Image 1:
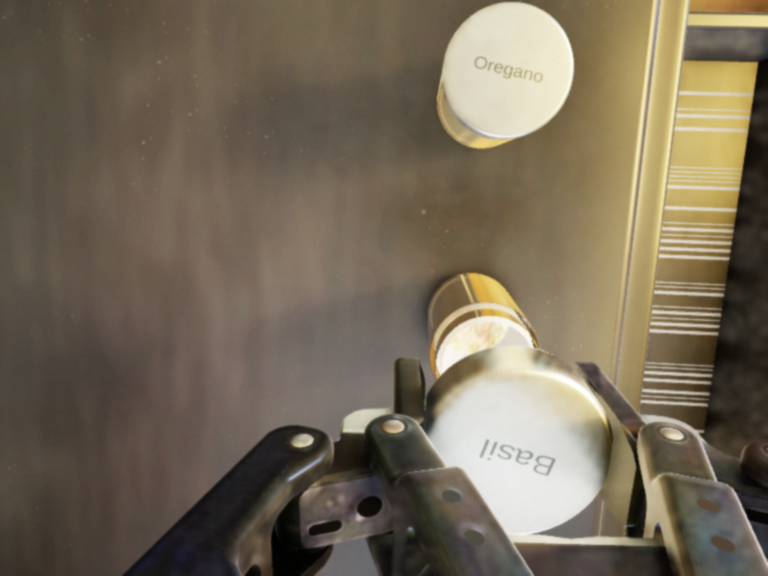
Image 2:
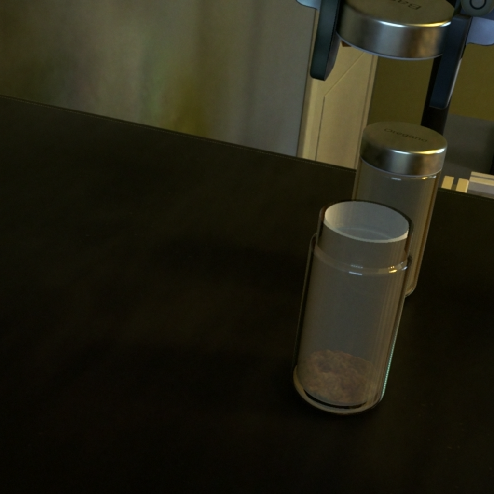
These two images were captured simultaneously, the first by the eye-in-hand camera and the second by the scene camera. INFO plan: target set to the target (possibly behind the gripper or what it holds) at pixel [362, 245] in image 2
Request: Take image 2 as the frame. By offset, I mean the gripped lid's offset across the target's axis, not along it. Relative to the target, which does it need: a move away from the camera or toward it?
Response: toward
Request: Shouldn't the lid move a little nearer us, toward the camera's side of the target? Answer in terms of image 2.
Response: Yes
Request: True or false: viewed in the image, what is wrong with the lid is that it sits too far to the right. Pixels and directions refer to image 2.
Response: False
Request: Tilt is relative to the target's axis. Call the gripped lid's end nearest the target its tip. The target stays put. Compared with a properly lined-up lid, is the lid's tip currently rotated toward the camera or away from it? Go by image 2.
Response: The tip is rotated 6.4° away from the camera.
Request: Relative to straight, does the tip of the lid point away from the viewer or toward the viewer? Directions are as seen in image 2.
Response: away
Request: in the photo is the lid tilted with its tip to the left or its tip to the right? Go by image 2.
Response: left
